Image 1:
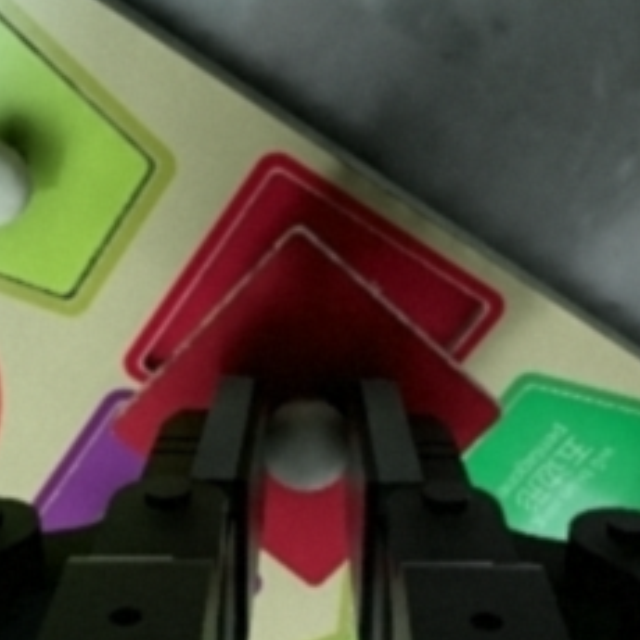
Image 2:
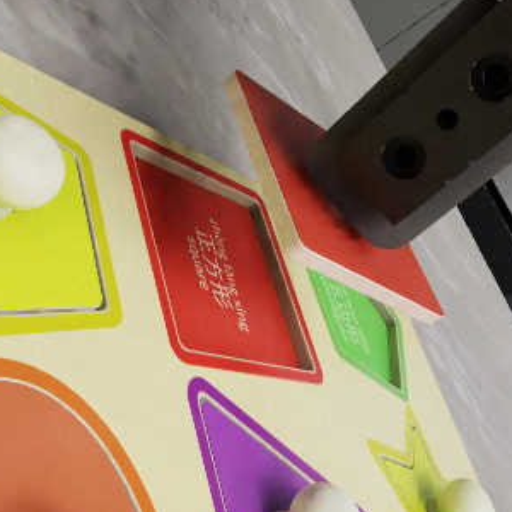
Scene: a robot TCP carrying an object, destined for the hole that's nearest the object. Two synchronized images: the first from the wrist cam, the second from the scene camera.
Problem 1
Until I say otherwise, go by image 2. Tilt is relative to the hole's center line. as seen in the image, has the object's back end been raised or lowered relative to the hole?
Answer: it's been raised.

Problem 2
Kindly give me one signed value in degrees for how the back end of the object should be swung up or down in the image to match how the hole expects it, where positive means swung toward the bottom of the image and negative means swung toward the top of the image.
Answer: +6°

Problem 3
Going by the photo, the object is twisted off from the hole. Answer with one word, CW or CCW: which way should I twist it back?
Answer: CCW

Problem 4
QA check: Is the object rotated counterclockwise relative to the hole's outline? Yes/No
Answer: No

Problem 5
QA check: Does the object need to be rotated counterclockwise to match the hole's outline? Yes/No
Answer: Yes
